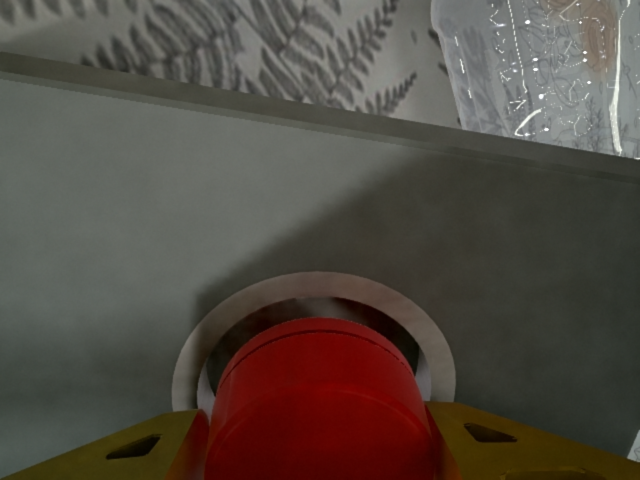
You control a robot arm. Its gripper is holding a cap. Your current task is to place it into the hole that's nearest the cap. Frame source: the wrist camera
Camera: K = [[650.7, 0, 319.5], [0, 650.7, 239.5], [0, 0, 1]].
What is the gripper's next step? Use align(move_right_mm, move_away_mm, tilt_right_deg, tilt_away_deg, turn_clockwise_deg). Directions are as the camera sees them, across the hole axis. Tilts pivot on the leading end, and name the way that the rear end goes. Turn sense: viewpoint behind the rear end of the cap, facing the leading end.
align(-0.2, 0.1, 0, 0, 0)
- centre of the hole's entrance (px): [316, 401]
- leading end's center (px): [317, 405]
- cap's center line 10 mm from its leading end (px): [320, 451]
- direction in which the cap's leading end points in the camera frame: [-0.04, -0.36, 0.93]
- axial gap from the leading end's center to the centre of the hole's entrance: 1.2 mm
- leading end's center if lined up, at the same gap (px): [316, 406]
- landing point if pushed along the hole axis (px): [317, 400]
